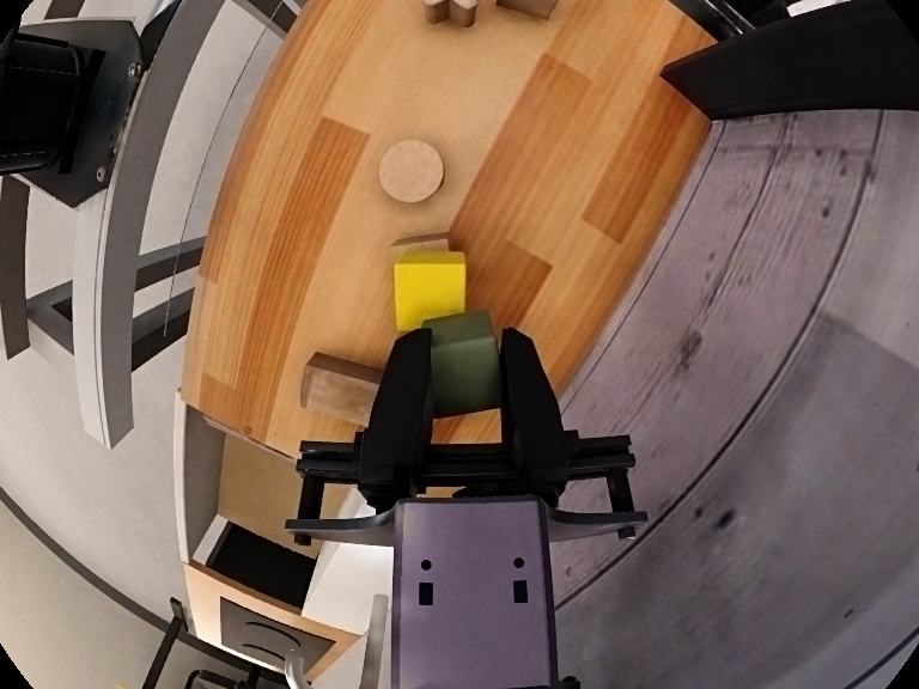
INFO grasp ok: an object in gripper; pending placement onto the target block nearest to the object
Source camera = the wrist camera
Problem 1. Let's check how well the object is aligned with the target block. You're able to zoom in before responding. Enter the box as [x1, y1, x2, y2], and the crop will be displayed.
[290, 200, 570, 480]
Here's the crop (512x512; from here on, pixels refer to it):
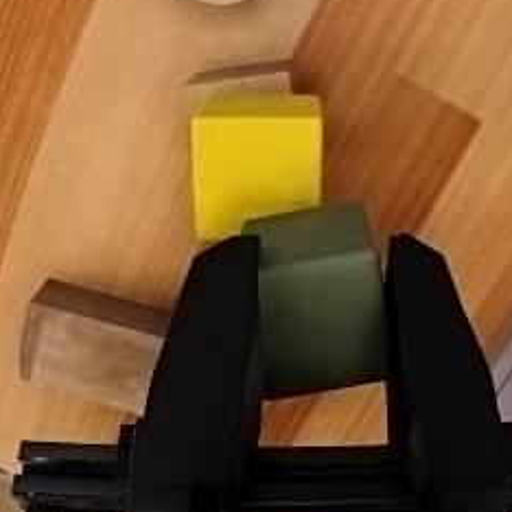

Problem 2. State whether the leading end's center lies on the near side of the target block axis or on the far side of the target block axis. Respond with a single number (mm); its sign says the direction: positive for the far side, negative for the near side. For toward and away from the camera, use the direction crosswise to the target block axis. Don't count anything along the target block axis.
+17.3

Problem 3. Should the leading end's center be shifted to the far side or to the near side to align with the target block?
Near side

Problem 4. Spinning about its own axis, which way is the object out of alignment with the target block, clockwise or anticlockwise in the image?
It's out anticlockwise.

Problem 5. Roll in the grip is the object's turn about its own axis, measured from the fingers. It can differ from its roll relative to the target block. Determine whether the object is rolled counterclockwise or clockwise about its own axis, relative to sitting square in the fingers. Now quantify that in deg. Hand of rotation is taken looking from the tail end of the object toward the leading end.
10 degrees counterclockwise

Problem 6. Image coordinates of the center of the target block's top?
(257, 181)

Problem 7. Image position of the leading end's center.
(314, 267)

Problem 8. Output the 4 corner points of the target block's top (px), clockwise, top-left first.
(189, 117), (323, 116), (322, 243), (195, 243)

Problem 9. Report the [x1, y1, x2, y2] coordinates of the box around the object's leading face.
[240, 195, 384, 332]

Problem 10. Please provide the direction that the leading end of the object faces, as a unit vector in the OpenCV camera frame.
[-0.01, -0.43, 0.90]

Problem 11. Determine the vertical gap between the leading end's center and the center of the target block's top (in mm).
3.6

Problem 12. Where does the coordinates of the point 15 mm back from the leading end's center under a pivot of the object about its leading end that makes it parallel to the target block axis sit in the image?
(316, 297)

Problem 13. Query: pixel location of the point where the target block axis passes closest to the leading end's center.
(256, 186)

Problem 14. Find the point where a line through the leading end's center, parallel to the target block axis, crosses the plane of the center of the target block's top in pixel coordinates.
(314, 260)
